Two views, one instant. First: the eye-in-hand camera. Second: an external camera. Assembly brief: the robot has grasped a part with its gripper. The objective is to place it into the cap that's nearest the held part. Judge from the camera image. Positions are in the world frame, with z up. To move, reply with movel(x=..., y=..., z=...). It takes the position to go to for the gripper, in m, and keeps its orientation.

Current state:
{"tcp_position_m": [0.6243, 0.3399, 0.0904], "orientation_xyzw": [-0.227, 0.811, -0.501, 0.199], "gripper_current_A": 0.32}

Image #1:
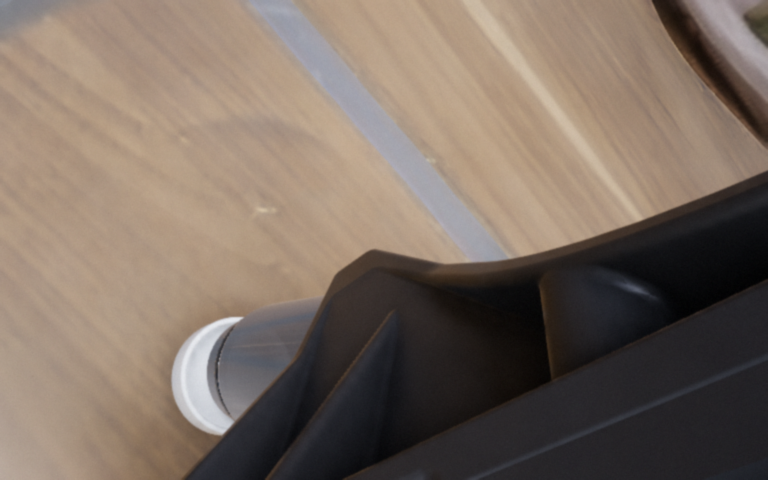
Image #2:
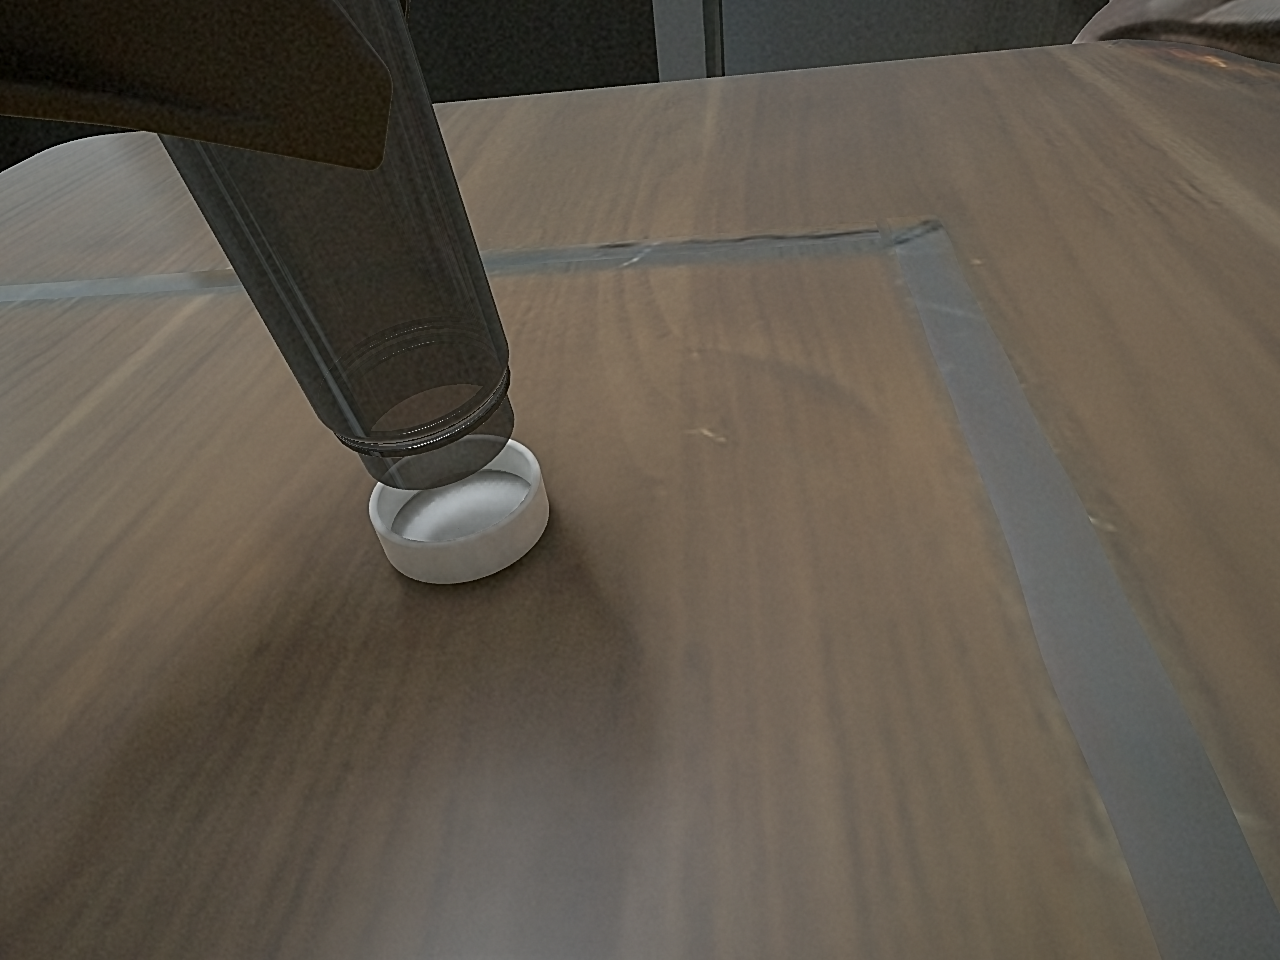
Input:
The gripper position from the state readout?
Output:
[0.6243, 0.3399, 0.0904]
